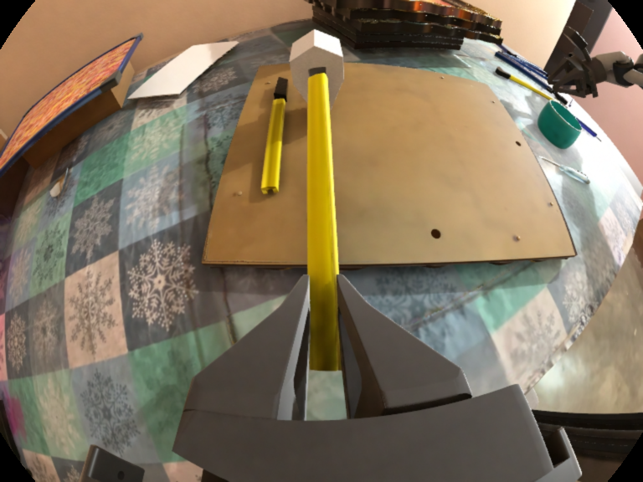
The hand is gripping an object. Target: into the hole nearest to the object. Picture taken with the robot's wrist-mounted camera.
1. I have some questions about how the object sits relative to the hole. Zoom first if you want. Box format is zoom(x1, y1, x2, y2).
zoom(260, 0, 380, 120)
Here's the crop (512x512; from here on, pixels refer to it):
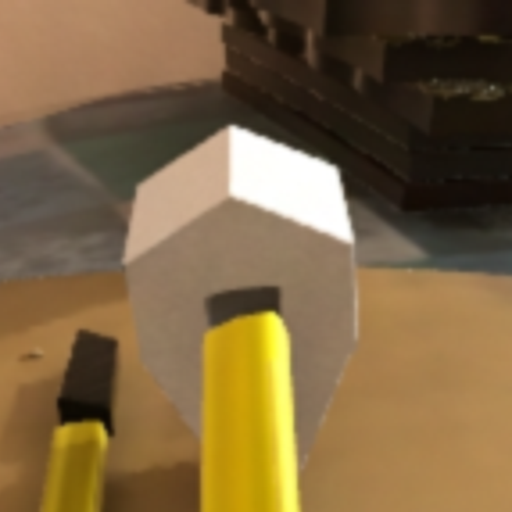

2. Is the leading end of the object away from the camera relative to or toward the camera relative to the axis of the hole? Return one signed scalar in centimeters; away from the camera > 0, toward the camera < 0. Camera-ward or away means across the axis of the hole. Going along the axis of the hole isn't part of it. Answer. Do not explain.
-0.83

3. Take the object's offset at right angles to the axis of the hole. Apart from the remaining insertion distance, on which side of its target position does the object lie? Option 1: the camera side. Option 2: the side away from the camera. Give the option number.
1

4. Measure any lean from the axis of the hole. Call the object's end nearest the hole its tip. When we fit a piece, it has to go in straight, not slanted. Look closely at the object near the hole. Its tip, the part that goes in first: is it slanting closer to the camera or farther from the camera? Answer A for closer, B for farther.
A

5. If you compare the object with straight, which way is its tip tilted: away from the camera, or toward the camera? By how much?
Toward the camera, 9 degrees

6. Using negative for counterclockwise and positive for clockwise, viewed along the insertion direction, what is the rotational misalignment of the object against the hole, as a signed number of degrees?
-17°

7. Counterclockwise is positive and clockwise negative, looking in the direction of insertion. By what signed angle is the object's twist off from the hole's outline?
+17°

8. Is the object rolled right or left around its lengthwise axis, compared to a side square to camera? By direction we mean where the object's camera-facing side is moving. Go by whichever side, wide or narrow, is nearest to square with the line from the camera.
Left

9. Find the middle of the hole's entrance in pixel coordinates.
(244, 306)

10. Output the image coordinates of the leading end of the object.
(244, 333)

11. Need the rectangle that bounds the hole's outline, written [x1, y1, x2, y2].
[204, 286, 281, 326]

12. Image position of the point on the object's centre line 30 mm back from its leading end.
(247, 450)

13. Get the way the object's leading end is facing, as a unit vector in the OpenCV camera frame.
[-0.02, -0.96, 0.28]

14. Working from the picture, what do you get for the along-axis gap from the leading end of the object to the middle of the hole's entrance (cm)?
2.68 cm

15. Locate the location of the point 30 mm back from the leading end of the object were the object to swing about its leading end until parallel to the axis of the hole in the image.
(246, 426)

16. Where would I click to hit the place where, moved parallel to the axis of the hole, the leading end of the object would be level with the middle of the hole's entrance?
(243, 268)

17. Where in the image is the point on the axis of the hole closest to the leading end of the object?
(245, 373)

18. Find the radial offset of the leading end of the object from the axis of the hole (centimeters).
0.83 cm
